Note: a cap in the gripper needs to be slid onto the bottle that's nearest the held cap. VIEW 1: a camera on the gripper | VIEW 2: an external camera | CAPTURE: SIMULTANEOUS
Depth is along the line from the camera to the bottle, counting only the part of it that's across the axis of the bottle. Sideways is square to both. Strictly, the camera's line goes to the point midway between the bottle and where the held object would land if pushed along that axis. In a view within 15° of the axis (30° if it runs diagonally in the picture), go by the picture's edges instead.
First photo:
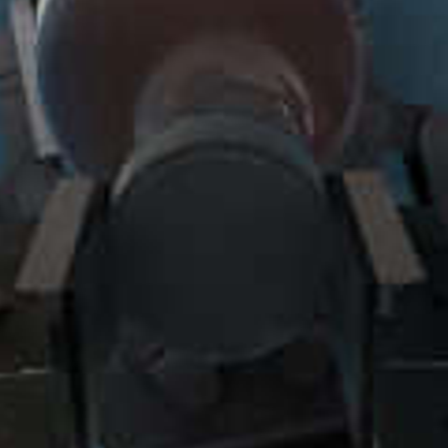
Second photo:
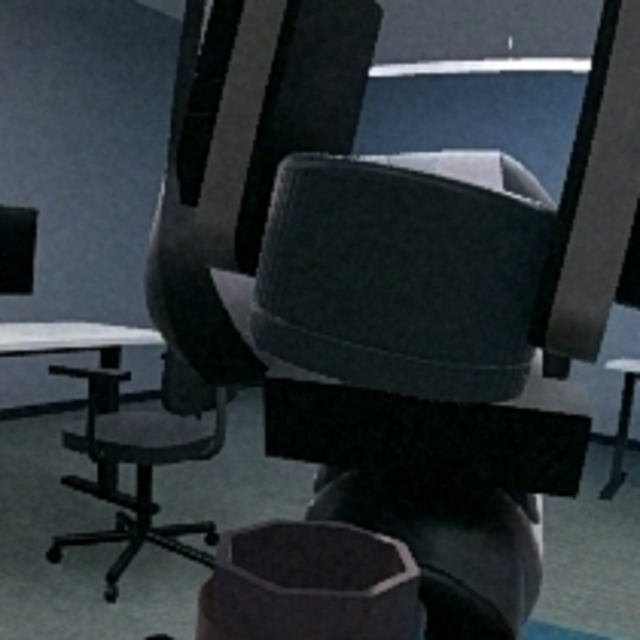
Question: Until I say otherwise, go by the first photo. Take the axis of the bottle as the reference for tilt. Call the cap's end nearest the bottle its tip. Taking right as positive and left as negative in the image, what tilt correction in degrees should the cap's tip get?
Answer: -6°
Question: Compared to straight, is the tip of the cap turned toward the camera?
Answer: No
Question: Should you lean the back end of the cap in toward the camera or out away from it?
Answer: away
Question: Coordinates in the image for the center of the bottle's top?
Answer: [239, 153]
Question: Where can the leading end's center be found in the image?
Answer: [220, 210]
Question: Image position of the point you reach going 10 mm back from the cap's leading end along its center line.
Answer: [220, 234]
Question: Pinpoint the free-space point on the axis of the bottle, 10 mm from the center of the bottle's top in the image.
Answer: [250, 175]
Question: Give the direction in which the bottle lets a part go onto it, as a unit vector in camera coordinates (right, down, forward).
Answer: [-0.14, -0.26, 0.95]
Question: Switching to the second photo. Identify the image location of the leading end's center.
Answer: [386, 358]
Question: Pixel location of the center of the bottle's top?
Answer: [314, 552]
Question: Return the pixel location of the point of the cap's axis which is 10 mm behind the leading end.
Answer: [406, 265]
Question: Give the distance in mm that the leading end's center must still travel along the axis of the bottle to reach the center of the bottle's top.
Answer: 23.2 mm
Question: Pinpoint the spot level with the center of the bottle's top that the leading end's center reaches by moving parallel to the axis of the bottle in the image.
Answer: [366, 564]
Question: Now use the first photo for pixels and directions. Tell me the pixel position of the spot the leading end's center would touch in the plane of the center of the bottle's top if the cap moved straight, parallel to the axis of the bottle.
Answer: [199, 156]
